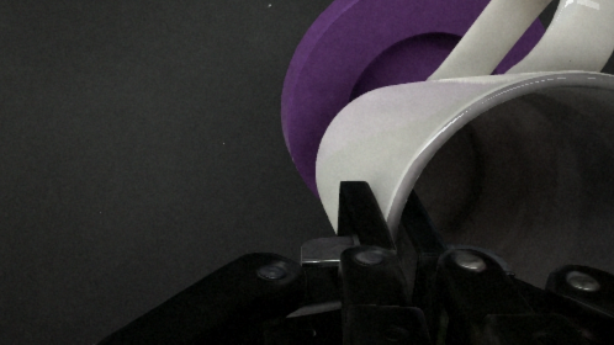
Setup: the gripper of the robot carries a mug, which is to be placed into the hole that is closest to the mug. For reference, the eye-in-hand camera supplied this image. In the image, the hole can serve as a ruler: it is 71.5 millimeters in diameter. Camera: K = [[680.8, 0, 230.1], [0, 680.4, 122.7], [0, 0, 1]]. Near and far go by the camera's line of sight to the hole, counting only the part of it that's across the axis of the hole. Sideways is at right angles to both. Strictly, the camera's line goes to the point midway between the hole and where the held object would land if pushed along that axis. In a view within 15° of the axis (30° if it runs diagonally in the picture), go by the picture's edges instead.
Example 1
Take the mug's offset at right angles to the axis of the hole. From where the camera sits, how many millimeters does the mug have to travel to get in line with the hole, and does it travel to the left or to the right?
24.5 mm, to the right

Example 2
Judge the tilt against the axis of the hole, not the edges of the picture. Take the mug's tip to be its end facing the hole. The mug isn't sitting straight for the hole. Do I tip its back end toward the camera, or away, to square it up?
Away

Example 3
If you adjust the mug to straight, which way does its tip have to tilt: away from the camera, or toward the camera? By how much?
Toward the camera, 17 degrees

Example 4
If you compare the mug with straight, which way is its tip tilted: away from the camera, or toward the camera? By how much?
Away from the camera, 17 degrees
